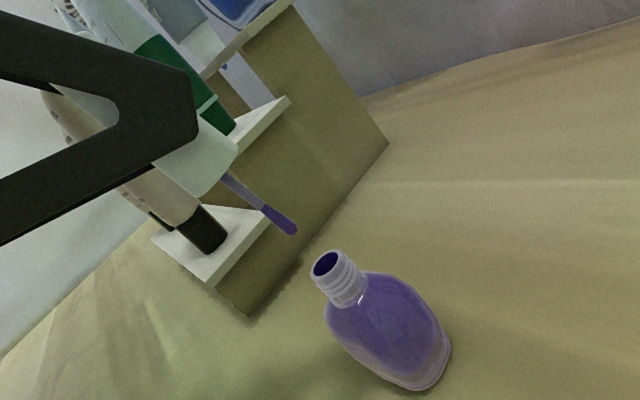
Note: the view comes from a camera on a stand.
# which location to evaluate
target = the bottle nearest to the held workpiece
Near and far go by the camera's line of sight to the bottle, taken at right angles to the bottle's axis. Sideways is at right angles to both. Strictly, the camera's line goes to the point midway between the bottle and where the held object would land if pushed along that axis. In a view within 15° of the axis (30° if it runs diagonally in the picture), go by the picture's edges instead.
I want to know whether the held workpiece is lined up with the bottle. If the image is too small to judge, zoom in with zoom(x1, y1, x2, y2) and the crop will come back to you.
zoom(190, 140, 370, 320)
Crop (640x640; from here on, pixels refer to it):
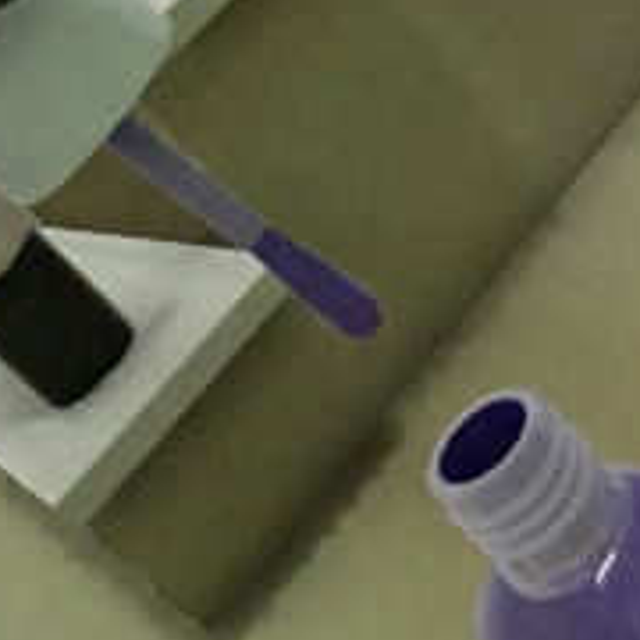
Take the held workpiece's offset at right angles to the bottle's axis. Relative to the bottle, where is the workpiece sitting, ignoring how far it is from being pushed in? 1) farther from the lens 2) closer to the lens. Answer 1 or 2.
1
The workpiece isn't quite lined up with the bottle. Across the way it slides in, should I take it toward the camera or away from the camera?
toward
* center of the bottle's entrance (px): (481, 439)
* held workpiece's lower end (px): (371, 325)
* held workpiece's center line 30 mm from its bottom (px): (71, 93)
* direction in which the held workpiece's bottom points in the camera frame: [0.70, 0.59, 0.40]
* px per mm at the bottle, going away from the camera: 6.1
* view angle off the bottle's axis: 60 degrees
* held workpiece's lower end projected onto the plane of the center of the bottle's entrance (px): (472, 433)
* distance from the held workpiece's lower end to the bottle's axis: 1.8 mm
